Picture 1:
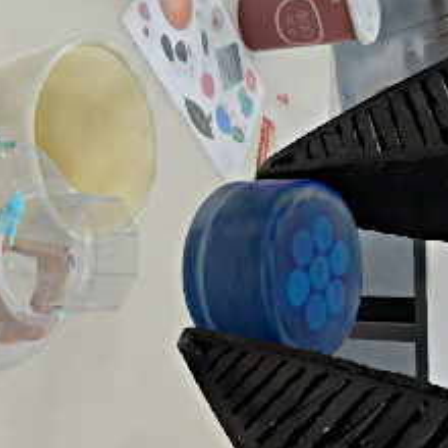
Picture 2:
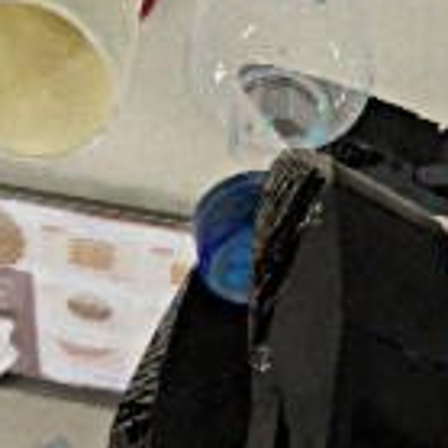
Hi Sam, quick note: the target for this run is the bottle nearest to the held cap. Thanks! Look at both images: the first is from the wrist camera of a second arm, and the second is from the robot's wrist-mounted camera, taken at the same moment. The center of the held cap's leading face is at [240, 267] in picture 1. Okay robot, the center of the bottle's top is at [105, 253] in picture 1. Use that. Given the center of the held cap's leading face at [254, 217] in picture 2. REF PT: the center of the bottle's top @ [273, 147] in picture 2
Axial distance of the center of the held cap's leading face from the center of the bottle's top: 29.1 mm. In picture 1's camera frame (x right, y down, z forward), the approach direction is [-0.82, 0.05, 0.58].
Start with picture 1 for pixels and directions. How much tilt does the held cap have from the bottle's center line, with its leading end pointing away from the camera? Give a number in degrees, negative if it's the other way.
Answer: 12
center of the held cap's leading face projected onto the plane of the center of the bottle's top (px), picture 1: [114, 264]

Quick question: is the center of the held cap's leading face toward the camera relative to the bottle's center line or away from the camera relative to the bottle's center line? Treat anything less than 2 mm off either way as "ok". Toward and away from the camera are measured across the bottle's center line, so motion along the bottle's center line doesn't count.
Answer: away

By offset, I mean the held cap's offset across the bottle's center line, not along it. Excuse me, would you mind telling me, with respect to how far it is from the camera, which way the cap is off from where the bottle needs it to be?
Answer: Too far from the camera
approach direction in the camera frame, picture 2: [0.10, -0.73, 0.68]
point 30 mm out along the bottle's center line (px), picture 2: [266, 226]
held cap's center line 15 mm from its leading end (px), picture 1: [311, 271]
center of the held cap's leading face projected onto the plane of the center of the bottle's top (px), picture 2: [261, 140]

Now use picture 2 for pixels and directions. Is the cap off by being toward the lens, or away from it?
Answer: Toward the lens, 2.2 mm.

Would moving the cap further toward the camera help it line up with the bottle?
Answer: No

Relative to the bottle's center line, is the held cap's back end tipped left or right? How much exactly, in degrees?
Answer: right, 12°

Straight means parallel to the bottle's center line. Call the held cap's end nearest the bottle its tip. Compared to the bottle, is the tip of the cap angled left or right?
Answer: Left.
